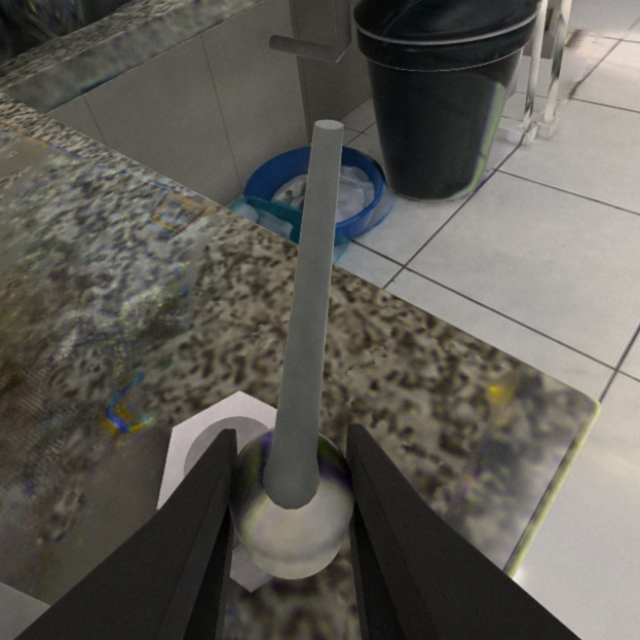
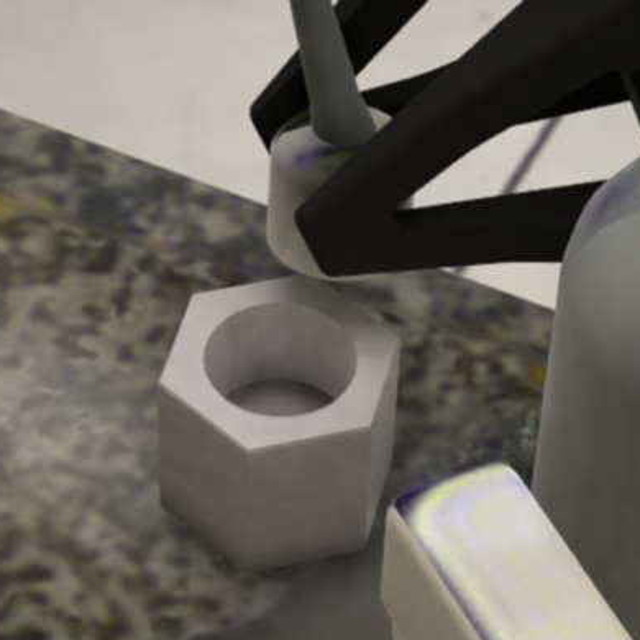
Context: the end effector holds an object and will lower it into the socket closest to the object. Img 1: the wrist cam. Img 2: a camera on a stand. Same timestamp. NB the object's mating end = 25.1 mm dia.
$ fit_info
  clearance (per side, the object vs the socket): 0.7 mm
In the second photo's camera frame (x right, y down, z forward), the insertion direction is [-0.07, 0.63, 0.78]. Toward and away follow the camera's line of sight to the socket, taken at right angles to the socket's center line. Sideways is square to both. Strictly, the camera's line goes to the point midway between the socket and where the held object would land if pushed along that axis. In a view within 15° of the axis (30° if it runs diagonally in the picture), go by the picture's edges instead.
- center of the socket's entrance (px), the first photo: (232, 463)
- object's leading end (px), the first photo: (290, 512)
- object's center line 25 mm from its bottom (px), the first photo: (291, 476)
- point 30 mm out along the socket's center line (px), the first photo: (202, 407)
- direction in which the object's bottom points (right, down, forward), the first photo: [0.03, 0.67, 0.74]
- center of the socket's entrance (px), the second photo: (280, 358)
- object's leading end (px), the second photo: (338, 237)
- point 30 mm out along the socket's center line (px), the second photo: (283, 235)
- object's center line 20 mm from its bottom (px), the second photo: (345, 142)
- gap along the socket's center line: 9.0 mm
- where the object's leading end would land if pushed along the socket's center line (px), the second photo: (336, 273)
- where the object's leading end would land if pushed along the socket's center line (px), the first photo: (296, 525)
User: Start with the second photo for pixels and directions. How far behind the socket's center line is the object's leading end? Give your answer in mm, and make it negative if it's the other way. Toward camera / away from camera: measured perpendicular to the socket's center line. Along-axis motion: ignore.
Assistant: 20.8
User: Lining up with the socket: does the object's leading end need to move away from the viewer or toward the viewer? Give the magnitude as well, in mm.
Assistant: 20.8 mm toward
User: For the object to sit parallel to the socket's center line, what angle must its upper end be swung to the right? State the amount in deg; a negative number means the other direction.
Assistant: -1
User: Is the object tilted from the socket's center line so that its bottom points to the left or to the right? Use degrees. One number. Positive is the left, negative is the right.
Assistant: 1
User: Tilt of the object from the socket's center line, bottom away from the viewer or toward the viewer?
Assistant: toward
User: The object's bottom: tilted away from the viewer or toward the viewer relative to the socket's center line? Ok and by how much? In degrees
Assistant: 9° toward
